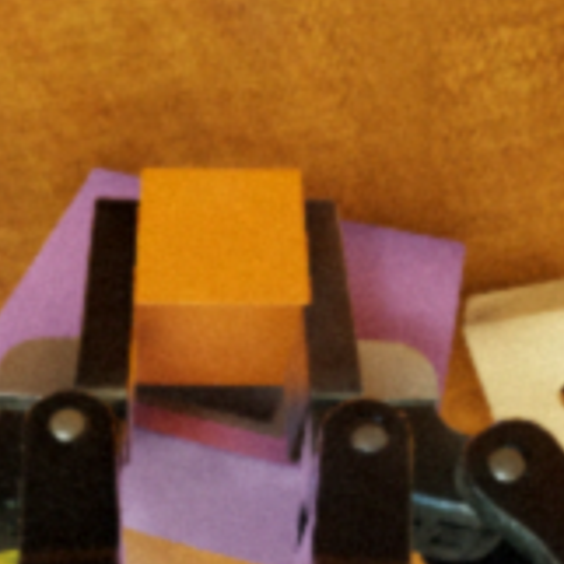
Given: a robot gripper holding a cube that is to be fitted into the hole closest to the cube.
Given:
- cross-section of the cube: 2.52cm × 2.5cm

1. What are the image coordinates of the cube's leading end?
(215, 320)
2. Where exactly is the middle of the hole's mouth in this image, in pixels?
(213, 342)
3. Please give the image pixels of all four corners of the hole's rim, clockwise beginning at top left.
(162, 271), (310, 304), (271, 424), (106, 381)
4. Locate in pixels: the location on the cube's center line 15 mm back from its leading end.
(219, 271)
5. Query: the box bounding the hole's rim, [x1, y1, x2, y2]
[106, 271, 310, 424]
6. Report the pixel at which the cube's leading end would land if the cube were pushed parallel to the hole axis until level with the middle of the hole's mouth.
(214, 341)
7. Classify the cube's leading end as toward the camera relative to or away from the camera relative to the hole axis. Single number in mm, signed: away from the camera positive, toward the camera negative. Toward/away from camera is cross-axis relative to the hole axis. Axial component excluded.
0.4
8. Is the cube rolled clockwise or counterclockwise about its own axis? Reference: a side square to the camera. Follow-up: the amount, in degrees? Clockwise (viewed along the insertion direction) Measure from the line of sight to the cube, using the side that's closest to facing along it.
3.8° counterclockwise
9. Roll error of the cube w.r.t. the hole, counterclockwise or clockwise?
Counterclockwise
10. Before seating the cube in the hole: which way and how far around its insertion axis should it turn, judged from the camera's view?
clockwise 17.2°
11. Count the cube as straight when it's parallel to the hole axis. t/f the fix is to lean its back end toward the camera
false
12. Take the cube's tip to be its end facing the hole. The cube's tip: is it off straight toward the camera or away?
Away, by 11.8°.
